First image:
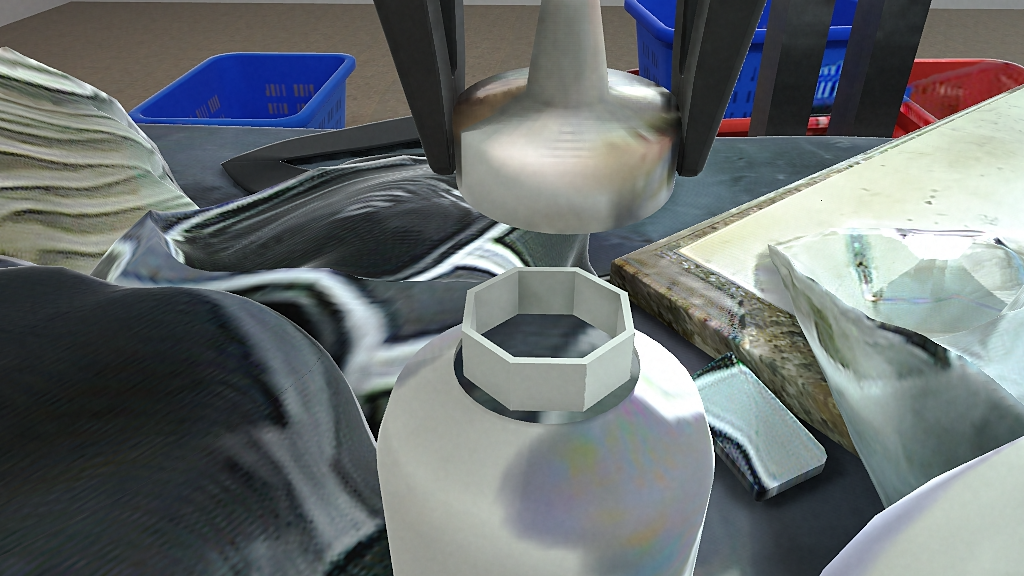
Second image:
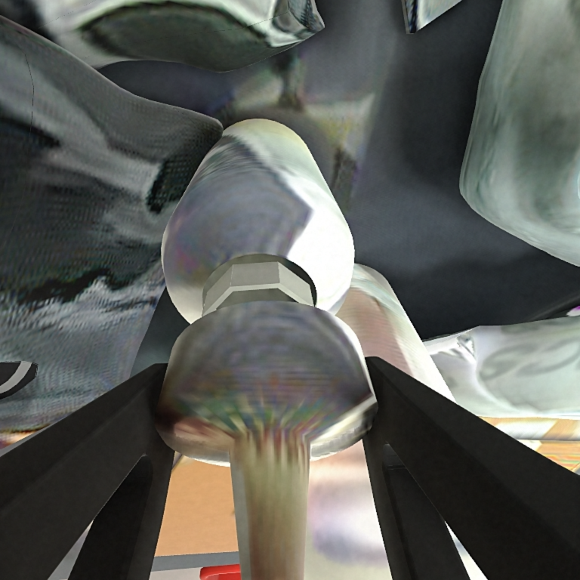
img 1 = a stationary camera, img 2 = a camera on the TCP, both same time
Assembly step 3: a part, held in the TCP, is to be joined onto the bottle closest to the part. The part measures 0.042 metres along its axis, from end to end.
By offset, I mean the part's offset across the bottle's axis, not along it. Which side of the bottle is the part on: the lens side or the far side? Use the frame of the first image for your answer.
the far side
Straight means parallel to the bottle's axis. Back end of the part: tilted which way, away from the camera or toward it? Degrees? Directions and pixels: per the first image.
Toward the camera, 5.3°
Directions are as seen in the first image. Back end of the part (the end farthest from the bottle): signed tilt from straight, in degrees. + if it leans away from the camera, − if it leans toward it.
-5.3°
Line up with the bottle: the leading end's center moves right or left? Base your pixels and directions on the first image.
Left
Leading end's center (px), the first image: (564, 177)
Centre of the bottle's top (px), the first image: (547, 309)
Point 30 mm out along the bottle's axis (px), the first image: (550, 149)
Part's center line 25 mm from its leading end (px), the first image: (569, 31)
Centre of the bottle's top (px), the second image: (260, 328)
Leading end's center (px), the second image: (268, 364)
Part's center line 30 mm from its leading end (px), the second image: (272, 561)
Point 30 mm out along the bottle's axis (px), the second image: (259, 435)
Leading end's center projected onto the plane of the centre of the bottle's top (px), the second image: (267, 299)
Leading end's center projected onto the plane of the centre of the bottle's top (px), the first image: (561, 280)
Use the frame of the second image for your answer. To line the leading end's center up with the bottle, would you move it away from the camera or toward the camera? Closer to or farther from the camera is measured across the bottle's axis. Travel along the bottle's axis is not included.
Away
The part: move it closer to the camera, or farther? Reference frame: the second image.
Farther
